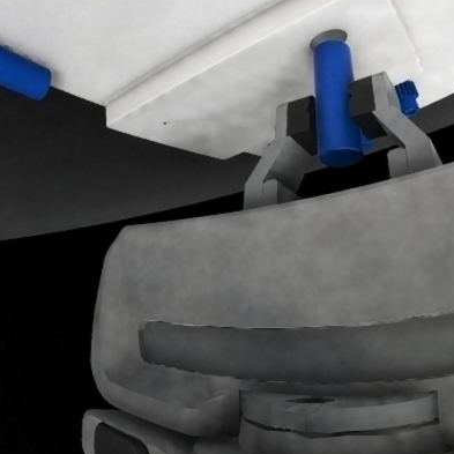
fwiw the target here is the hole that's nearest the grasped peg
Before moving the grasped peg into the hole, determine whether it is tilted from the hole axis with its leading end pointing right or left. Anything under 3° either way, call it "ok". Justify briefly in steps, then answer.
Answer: Leading end at (331, 52)
30 mm back along its center line: (337, 112)
If it were straight, that would be at (353, 115)
The difference has a component of 14.6 px left
At about 2.61 px/mm, that's 14.6 / 2.61 = 5.6 mm
Its rear end leans asin(5.6 / 30) = 11° that way, so its leading end points right
Answer: right
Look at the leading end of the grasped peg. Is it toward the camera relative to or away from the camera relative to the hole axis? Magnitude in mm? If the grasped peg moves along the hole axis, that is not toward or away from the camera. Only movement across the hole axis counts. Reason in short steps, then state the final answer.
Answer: Leading end at (331, 52), hole at (328, 41)
Gap along the axis ≈ 5.8 mm
Pushed straight in, it lands at (327, 41)
Its miss has a component of 0.5 px toward the camera
Scale that way ≈ 1.19 px/mm
Offset = 0.5 / 1.19 = 0.4 mm
Answer: toward, 0.4 mm
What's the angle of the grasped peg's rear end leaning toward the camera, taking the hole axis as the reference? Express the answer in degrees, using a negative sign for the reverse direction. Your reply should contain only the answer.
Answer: 12
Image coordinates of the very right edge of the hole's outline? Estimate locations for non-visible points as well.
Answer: (347, 34)
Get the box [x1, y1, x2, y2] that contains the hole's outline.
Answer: [309, 29, 346, 52]
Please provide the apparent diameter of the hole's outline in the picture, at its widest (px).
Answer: 39 px
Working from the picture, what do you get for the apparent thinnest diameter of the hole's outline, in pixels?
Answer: 20 px
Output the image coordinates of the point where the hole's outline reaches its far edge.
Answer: (331, 50)
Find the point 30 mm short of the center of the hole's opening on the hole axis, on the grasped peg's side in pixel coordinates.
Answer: (350, 102)
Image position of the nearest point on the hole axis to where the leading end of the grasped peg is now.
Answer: (332, 52)
